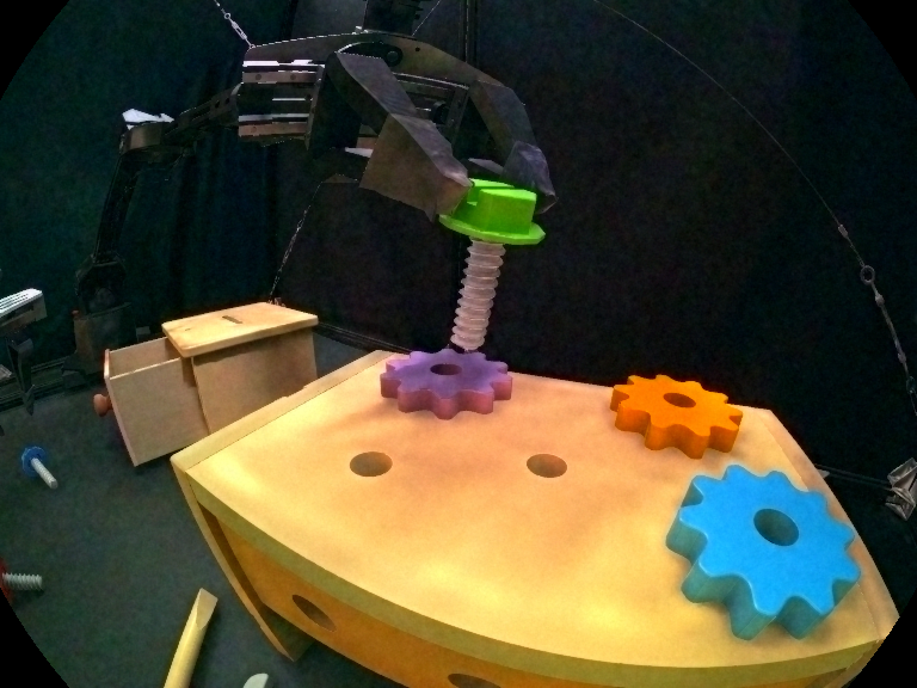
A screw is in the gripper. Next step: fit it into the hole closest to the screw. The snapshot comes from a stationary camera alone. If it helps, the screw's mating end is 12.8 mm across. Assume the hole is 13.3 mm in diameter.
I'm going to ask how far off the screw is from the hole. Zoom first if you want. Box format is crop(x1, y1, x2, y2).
crop(330, 210, 570, 450)
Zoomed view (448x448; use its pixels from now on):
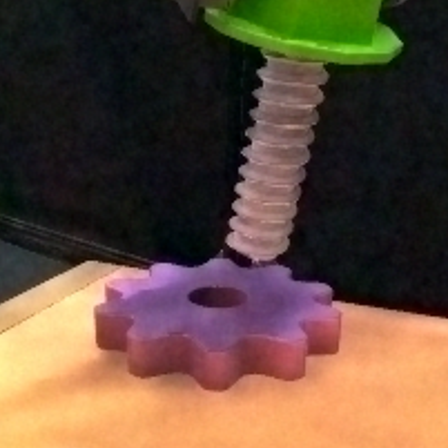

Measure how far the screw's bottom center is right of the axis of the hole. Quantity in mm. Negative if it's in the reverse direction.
7

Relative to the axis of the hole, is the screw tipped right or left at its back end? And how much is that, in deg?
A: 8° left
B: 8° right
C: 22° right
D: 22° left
B

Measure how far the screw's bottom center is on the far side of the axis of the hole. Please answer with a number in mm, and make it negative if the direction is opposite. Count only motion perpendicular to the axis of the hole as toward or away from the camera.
-5

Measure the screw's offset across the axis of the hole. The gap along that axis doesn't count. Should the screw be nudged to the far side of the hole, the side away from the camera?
Yes

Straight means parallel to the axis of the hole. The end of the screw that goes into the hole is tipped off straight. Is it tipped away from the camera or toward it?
away

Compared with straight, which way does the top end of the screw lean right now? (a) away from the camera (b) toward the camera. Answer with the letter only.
b

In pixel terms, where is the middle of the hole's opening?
[218, 296]

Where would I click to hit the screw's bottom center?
[252, 248]

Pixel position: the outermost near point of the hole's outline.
[217, 307]

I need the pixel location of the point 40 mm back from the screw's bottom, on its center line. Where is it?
[290, 62]

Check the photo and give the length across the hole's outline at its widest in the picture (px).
60 px

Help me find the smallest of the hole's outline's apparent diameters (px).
22 px

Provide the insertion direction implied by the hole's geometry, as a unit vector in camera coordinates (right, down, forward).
[-0.03, 0.96, 0.29]

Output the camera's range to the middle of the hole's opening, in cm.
14.6 cm

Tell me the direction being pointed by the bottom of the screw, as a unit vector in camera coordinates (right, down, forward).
[-0.16, 0.81, 0.56]

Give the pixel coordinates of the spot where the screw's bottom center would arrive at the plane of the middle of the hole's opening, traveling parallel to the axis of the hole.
[250, 306]
